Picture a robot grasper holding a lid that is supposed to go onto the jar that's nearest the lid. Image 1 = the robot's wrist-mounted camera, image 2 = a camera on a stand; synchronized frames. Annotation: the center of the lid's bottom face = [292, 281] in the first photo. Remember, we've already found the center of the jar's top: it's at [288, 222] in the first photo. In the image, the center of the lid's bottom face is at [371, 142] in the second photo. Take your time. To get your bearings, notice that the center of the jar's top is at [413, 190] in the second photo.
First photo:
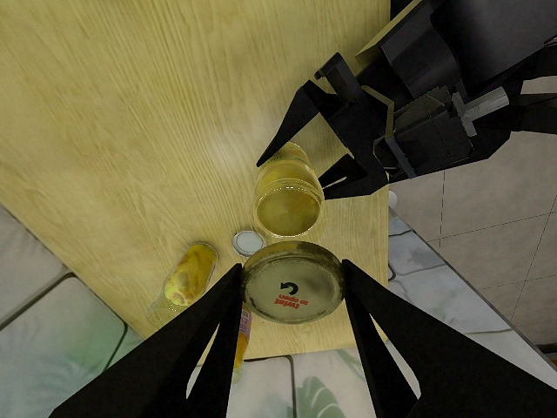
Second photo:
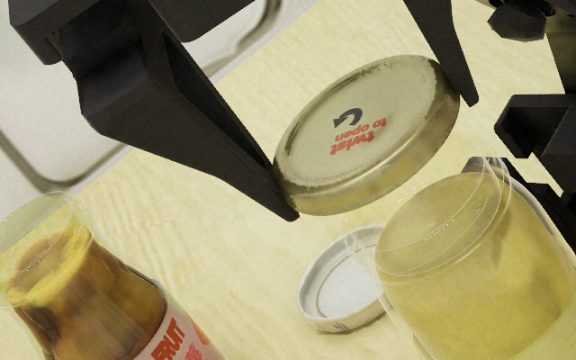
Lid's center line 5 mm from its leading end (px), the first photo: [292, 288]
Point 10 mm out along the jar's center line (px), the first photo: [289, 231]
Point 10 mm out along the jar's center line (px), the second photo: [396, 167]
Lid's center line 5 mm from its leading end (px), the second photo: [361, 129]
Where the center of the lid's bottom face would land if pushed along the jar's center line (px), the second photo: [428, 221]
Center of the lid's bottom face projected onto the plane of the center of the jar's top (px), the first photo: [289, 244]

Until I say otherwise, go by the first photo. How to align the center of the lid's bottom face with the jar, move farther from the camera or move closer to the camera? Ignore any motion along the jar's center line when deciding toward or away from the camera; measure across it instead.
Closer
